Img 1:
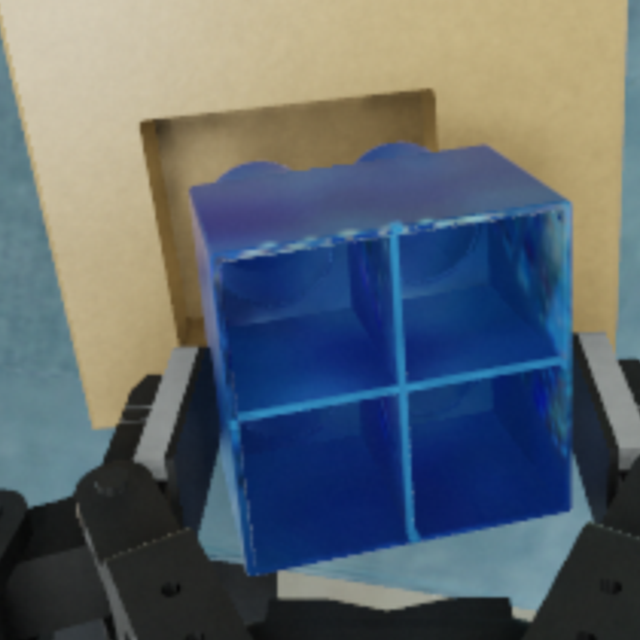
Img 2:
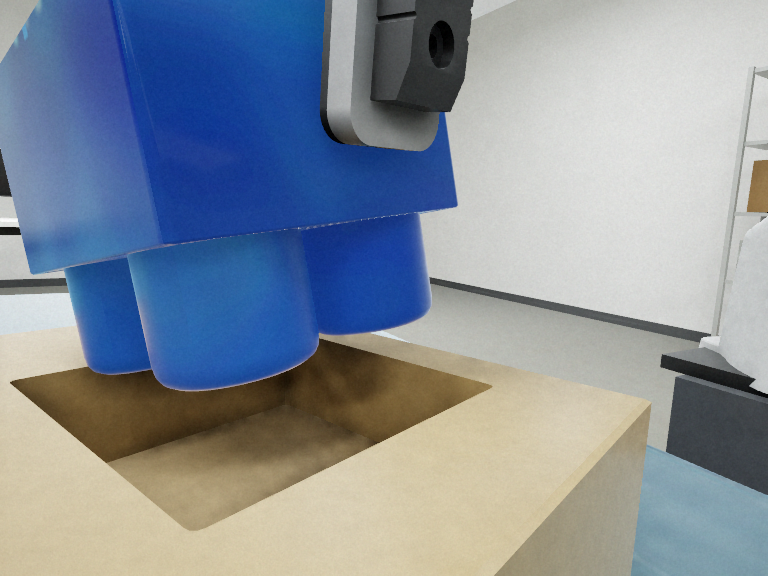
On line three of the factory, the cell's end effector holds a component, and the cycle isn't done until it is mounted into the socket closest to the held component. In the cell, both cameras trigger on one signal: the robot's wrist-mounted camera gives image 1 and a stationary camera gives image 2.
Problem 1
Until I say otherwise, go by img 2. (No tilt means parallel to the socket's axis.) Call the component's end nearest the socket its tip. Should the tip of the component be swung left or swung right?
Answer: It should be swung left.
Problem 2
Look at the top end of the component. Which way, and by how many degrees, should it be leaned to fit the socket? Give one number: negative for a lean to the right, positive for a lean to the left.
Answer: -11°
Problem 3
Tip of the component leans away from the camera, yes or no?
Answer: No
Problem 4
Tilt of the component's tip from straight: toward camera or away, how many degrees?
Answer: Toward, 4°
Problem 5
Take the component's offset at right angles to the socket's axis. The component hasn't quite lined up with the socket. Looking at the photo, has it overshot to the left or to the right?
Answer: It has overshot to the right.
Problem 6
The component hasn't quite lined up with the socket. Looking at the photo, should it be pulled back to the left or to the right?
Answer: It should be pulled back to the left.
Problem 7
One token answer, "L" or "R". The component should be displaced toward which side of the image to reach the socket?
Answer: L
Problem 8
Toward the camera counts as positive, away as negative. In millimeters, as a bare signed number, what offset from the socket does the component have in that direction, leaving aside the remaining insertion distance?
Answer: -8.2
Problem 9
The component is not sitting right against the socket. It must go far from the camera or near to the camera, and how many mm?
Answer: Near to the camera, by 8.2 mm.
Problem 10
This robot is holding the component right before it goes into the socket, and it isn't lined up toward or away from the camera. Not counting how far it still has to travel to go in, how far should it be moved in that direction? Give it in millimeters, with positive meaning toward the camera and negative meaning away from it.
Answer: +8.2 mm
